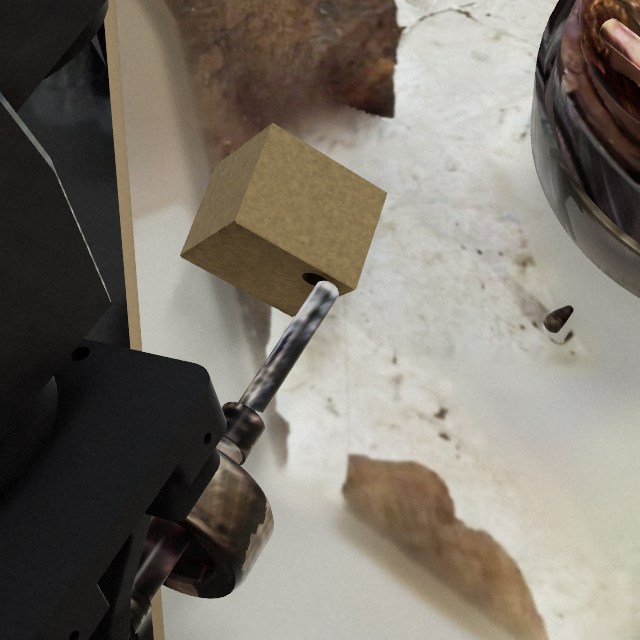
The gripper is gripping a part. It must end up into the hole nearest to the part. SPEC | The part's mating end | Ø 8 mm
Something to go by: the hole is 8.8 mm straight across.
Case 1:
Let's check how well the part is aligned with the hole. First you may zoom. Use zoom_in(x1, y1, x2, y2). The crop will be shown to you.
zoom_in(220, 230, 380, 390)
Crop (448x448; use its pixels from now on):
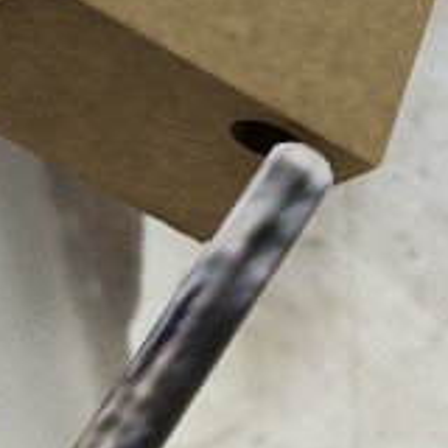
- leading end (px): (304, 163)
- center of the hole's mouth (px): (266, 139)
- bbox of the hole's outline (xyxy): [230, 120, 303, 159]
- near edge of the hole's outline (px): (271, 124)
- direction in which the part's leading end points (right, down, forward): [0.43, -0.67, 0.60]
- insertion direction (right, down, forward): [0.30, -0.87, 0.39]
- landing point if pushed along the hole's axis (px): (313, 138)
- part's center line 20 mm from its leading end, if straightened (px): (251, 319)
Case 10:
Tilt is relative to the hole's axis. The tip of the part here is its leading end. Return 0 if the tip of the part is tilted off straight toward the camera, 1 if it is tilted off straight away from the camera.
1
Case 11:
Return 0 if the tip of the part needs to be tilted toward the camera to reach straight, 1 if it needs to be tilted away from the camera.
0
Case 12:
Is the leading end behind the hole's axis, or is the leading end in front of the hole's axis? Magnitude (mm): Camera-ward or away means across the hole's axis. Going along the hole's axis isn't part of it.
4 mm in front
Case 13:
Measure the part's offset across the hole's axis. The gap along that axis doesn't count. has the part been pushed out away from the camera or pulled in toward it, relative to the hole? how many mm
pulled in toward the camera, 4 mm
